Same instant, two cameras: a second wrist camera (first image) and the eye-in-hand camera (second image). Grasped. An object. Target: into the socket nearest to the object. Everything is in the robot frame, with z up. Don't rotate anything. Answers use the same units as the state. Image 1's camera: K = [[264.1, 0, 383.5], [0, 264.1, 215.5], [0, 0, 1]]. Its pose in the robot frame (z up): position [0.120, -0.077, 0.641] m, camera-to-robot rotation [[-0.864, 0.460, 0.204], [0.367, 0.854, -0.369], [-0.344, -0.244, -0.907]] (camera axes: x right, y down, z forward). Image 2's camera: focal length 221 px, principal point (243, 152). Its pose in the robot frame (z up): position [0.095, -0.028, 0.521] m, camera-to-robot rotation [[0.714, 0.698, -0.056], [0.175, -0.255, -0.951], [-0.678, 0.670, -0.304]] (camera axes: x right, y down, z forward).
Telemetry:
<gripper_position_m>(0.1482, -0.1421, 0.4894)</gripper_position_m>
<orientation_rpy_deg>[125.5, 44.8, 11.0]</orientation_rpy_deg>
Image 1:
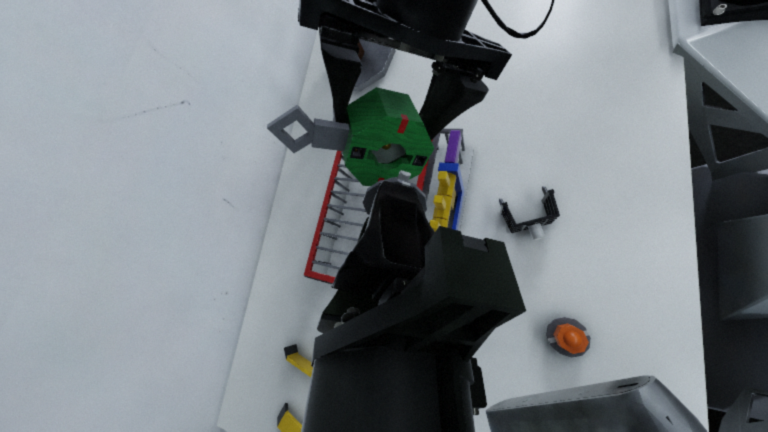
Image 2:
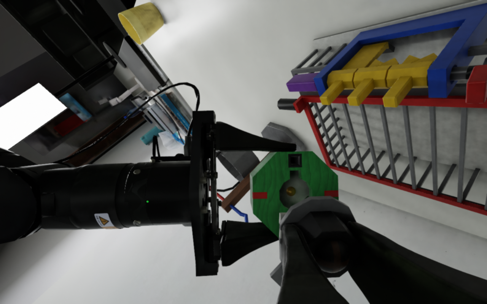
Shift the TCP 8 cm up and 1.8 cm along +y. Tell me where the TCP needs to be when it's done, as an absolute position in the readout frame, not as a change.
(0.1482, -0.1241, 0.5694)
